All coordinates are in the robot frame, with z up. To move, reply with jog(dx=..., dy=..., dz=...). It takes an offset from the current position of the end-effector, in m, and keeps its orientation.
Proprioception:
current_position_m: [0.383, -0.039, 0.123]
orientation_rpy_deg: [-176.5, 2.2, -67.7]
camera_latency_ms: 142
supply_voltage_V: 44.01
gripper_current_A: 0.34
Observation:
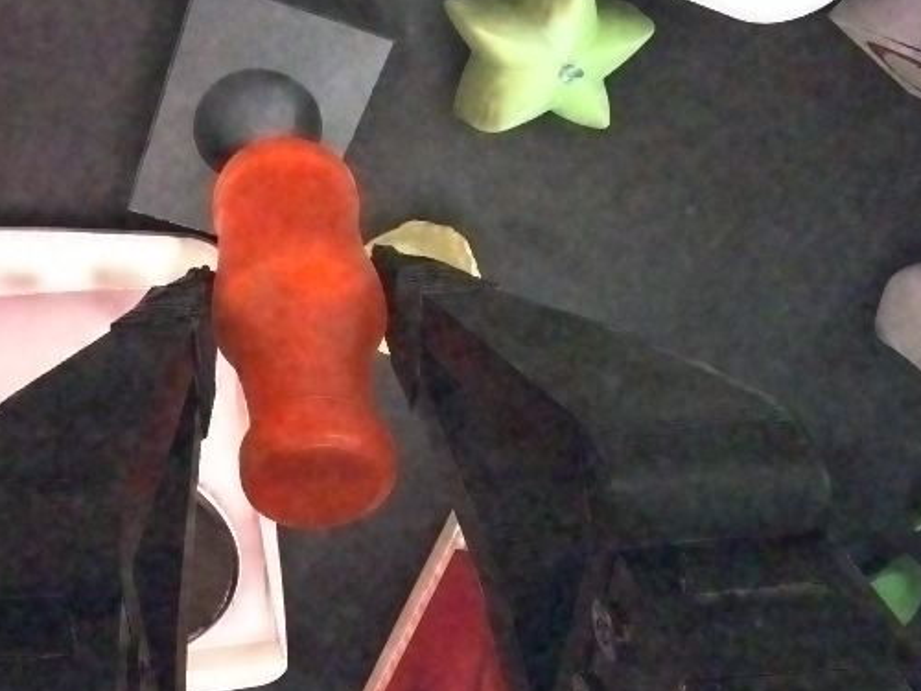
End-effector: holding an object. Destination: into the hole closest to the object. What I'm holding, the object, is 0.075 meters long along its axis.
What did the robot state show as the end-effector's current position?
[0.383, -0.039, 0.123]

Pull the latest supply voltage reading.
44.01 V

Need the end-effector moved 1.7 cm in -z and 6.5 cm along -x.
jog(dx=-0.065, dy=0.000, dz=-0.017)
